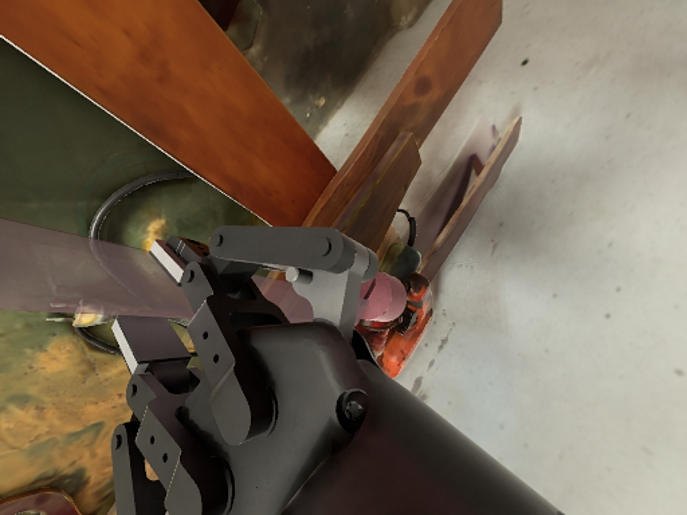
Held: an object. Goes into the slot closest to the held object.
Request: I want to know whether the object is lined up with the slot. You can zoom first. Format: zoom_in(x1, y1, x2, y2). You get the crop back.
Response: zoom_in(270, 260, 410, 400)
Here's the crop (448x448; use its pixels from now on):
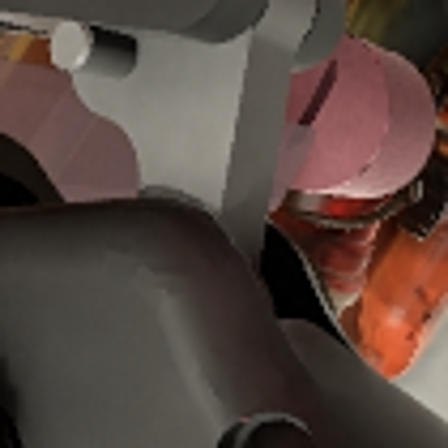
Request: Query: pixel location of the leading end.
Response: x=295, y=171
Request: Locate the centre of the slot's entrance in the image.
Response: x=313, y=107
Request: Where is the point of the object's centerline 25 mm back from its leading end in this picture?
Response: x=260, y=166
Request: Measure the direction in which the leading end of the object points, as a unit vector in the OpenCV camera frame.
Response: [0.54, 0.23, 0.81]
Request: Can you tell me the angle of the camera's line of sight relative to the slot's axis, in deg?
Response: 29
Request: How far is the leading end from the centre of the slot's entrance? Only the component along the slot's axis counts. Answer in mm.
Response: Can't tell exactly at this size: roughly 0 to 8 mm. A closer look would help.
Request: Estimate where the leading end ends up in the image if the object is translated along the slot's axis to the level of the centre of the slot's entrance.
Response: x=296, y=171
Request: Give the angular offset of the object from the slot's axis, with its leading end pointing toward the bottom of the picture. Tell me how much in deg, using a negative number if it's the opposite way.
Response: 0
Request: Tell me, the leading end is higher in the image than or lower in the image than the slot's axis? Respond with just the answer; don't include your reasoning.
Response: lower
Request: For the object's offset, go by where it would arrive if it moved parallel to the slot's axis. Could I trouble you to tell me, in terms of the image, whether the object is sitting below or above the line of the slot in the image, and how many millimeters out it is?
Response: Below, 24 mm
